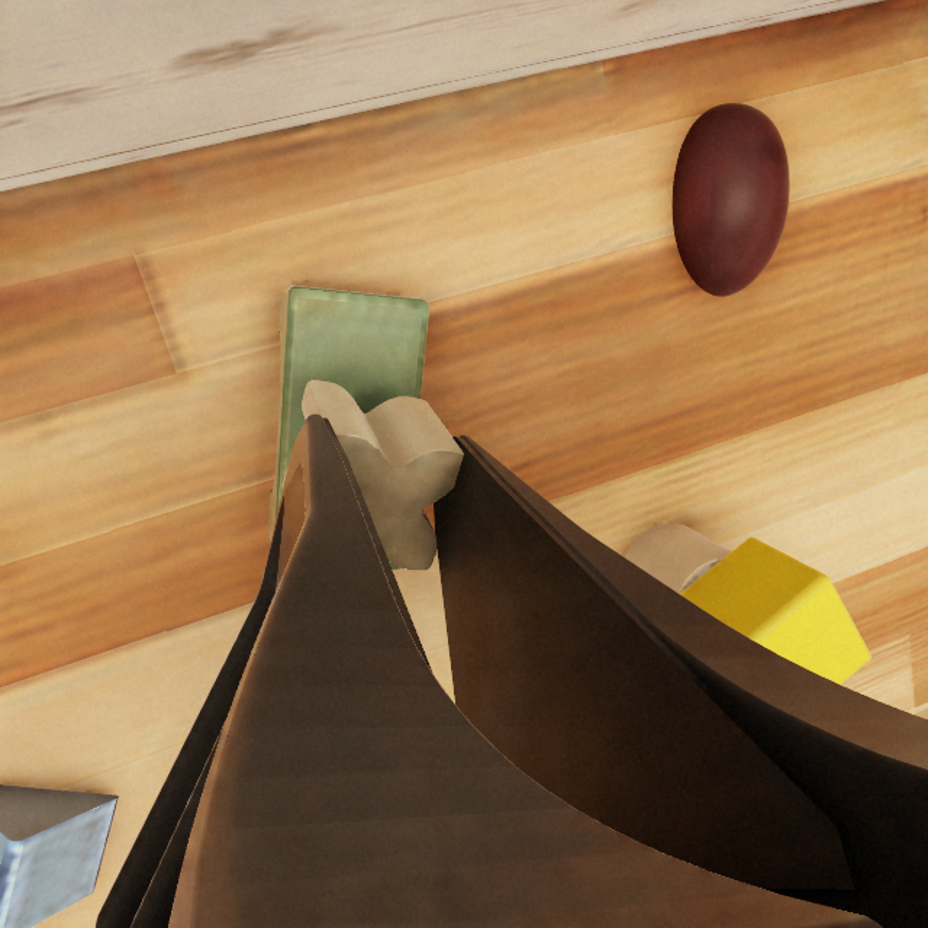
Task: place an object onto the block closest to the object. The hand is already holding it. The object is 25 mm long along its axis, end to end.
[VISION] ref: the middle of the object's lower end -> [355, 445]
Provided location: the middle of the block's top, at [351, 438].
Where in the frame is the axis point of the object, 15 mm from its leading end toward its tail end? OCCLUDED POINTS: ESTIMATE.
[371, 480]

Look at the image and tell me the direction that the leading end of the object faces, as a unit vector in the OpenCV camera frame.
[-0.31, -0.43, 0.85]

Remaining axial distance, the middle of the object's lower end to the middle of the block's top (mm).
Hard to tell when looking along the axis: roughly 9 to 27 mm. A look from the side would help.

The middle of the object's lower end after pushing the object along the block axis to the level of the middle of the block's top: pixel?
[344, 429]

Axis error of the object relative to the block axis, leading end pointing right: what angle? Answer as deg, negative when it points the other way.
-2

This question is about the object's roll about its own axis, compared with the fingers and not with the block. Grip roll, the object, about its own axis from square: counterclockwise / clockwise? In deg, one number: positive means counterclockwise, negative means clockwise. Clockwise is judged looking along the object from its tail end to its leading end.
-1

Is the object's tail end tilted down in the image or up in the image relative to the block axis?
Down

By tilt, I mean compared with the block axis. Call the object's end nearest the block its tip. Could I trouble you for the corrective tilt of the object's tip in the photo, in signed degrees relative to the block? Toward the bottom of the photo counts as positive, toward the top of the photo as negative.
+12°

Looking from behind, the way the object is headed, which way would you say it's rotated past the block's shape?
Clockwise.

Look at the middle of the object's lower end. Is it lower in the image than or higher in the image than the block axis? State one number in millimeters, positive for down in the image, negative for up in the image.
-1.9

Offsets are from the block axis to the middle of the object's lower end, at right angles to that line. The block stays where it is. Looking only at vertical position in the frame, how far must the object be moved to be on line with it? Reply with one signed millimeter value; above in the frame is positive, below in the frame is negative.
-1.9 mm

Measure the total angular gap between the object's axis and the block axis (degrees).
13
